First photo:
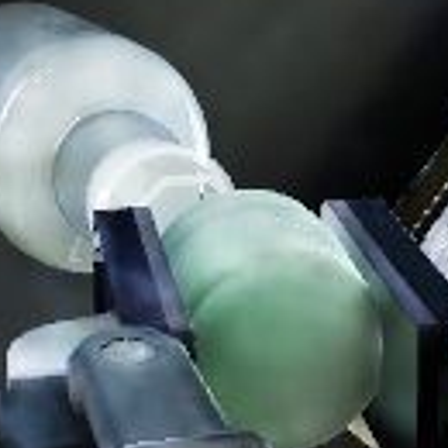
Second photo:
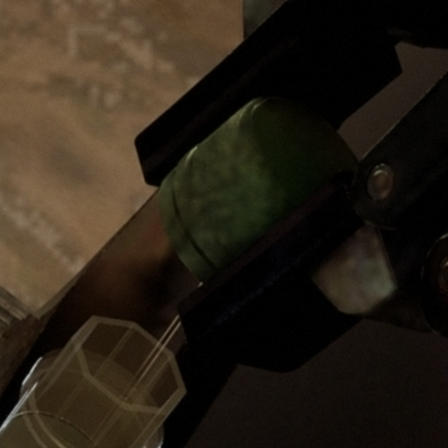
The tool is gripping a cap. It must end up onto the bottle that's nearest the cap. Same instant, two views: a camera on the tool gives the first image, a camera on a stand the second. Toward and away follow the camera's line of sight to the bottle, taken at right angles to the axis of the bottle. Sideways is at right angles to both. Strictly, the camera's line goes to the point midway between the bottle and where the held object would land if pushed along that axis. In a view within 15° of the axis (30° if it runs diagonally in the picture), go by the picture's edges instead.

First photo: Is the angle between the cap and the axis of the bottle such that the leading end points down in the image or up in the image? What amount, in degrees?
8° up

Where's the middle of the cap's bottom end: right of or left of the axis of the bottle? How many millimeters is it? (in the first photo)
2.7 mm left

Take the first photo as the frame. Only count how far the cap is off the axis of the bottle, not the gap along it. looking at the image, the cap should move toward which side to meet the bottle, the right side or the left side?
the right side

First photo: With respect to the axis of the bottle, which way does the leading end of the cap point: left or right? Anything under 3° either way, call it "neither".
right

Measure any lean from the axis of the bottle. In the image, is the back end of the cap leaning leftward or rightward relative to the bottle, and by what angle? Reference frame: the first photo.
Leftward, 7°

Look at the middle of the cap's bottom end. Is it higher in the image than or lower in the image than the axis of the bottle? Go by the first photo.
higher

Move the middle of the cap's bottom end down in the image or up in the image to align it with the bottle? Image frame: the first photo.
down
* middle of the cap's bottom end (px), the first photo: [242, 281]
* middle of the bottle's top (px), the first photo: [188, 237]
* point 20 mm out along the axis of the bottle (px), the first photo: [230, 275]
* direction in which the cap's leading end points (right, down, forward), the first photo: [-0.07, -0.18, 0.98]
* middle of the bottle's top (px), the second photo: [129, 365]
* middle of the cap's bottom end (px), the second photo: [222, 238]
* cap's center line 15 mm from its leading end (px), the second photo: [288, 182]
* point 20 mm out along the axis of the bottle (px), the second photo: [192, 282]
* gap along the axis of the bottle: 32.8 mm
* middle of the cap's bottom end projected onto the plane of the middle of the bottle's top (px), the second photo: [117, 375]
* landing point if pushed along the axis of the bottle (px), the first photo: [171, 219]
